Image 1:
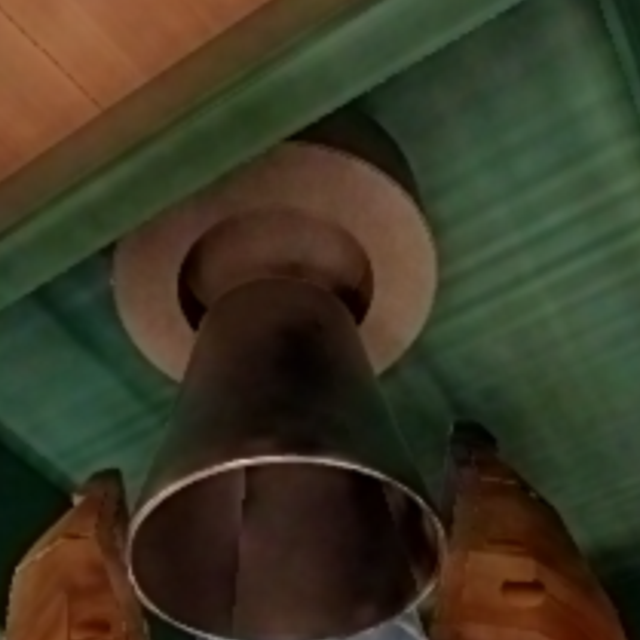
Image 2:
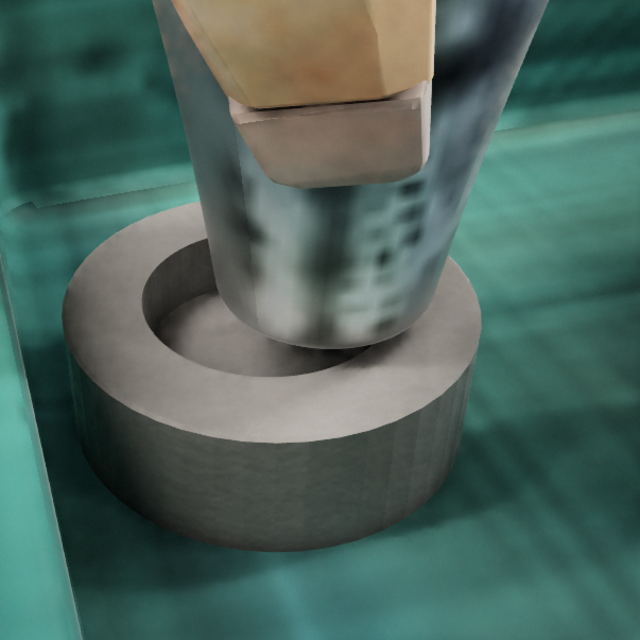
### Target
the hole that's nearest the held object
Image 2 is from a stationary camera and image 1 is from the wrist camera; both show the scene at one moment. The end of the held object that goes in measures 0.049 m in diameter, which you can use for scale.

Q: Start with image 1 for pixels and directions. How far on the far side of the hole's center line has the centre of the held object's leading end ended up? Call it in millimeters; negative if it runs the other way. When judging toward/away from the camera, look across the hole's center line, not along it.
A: 12.4
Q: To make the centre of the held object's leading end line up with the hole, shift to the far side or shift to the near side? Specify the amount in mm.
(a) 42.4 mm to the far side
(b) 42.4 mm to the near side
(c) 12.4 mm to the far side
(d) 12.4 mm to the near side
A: d
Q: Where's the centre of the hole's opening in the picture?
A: (276,292)
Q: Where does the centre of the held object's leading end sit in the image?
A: (277,337)
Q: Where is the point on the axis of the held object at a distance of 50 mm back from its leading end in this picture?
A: (282,470)
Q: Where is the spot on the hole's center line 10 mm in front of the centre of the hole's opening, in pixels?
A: (277,314)
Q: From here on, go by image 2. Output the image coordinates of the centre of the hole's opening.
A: (264,296)
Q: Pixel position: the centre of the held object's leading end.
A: (322,287)
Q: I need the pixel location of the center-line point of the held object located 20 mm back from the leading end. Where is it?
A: (327,206)
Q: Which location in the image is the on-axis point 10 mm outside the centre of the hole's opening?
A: (265,258)
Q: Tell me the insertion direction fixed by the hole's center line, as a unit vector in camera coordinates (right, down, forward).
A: [0.08, 0.81, 0.59]
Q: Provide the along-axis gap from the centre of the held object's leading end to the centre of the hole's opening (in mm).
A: 4.6 mm
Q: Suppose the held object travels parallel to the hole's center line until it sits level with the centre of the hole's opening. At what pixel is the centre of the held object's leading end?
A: (321,304)
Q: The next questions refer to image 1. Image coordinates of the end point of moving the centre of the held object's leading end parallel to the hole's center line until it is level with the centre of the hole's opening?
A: (276,326)
